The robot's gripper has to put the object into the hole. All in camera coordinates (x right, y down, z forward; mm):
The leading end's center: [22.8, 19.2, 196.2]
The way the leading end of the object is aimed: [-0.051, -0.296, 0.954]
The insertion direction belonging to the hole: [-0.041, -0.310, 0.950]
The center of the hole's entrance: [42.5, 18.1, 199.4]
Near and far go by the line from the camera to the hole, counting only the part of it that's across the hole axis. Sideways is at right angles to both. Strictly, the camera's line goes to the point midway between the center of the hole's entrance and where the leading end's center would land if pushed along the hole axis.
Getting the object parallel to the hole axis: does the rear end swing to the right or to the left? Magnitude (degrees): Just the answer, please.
1° left
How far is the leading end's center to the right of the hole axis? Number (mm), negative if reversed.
-17.7
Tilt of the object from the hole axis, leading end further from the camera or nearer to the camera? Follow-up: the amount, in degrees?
0°
